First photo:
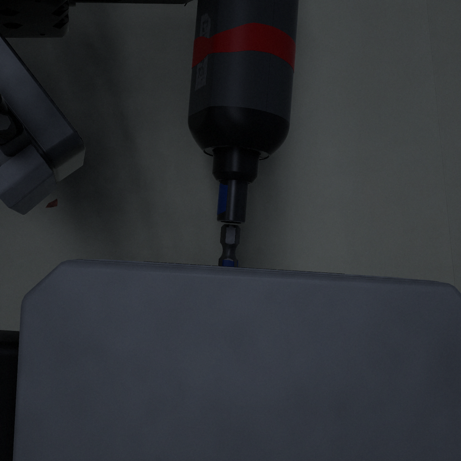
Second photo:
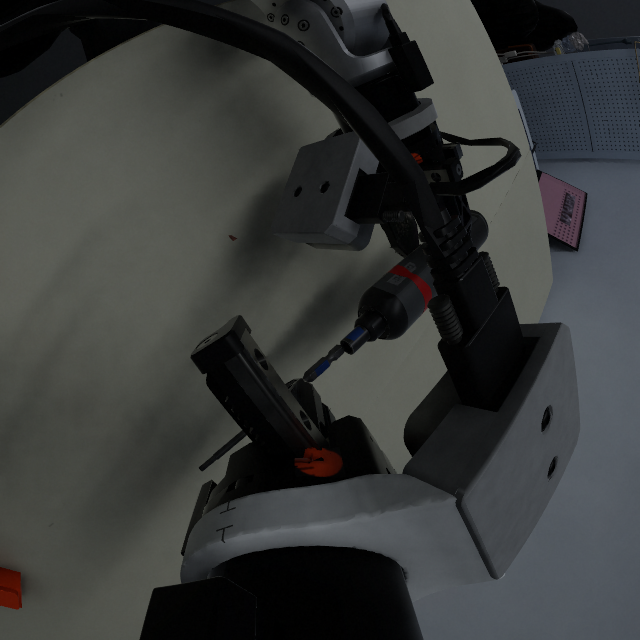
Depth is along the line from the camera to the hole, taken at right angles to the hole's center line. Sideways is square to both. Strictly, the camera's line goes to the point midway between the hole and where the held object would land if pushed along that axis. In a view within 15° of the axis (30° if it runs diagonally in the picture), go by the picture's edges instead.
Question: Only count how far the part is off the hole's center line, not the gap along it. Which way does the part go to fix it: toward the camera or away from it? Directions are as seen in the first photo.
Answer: Toward the camera, 5 mm.
